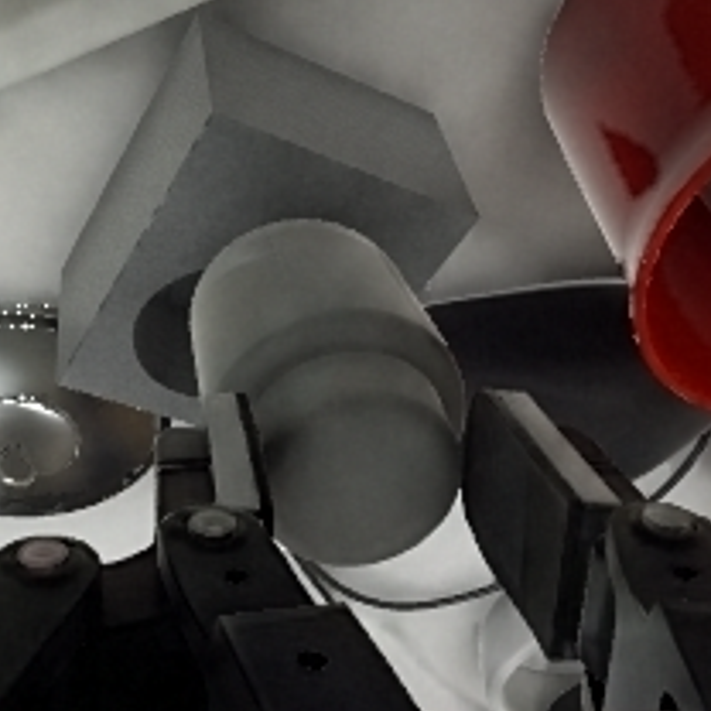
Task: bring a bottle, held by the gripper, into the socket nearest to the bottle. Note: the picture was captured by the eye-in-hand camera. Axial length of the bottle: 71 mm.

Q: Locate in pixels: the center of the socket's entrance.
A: (228, 335)
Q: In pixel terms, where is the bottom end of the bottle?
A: (295, 313)
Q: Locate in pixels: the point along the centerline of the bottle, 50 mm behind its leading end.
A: (337, 416)
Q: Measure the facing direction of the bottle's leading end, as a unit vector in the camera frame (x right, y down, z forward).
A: [-0.01, -0.33, 0.94]
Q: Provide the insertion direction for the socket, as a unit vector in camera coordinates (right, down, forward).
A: [-0.04, -0.65, 0.76]
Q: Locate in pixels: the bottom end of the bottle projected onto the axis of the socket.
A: (236, 398)
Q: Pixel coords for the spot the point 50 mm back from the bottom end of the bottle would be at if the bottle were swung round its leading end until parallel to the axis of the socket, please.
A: (335, 503)
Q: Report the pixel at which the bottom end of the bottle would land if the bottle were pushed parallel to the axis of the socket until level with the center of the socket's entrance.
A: (283, 251)
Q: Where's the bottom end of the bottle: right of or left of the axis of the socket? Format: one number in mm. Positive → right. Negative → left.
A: 15.4
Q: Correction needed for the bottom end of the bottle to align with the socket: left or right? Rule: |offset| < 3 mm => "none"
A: left
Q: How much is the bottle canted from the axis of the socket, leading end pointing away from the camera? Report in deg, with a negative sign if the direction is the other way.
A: 21
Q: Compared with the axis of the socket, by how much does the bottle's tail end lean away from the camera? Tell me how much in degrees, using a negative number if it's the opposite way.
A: -21
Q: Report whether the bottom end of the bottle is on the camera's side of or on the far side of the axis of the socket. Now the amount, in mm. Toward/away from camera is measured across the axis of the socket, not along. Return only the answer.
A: camera's side, 22.5 mm
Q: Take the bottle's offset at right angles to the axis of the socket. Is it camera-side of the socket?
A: Yes.
